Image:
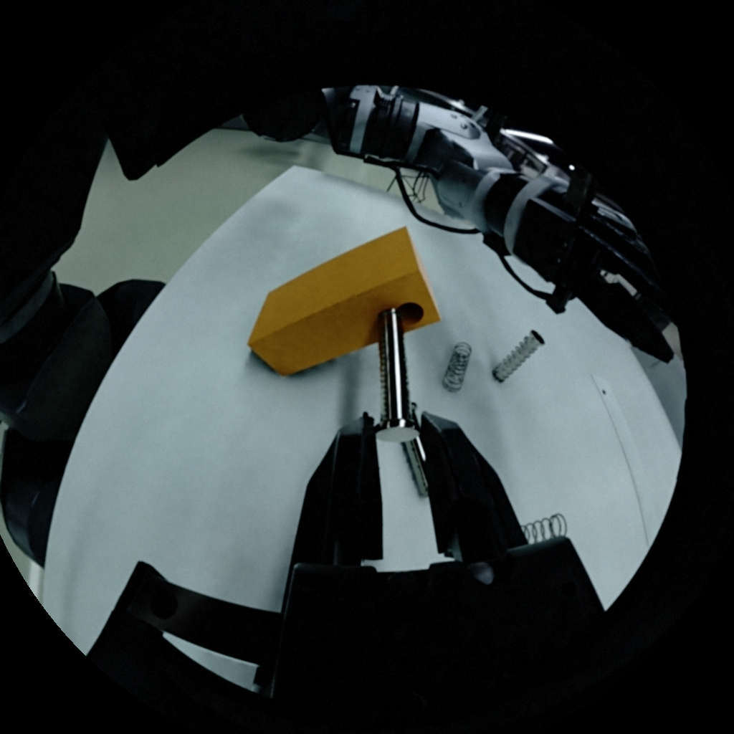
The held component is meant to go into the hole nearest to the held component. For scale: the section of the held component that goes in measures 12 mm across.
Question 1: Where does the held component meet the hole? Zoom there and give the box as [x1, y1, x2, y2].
[350, 300, 460, 410]
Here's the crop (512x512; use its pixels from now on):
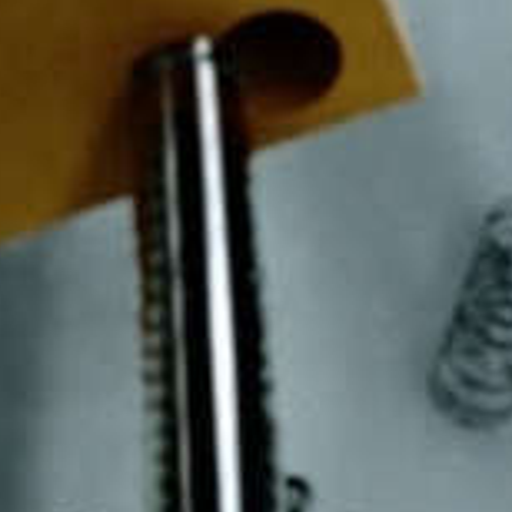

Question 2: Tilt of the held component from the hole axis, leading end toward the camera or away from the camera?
toward

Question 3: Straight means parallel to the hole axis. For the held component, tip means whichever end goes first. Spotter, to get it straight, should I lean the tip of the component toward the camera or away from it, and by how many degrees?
Away from the camera, 6°
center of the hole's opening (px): (276, 64)
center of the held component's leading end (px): (186, 77)
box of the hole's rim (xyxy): [209, 11, 343, 114]
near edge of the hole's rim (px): (271, 11)
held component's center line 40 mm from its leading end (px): (208, 426)
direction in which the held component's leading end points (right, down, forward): [0.00, -0.83, 0.55]
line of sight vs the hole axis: 40 degrees

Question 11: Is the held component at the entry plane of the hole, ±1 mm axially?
yes
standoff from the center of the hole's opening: 0.8 mm
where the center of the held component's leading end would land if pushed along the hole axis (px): (185, 72)
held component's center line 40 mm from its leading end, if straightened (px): (211, 398)
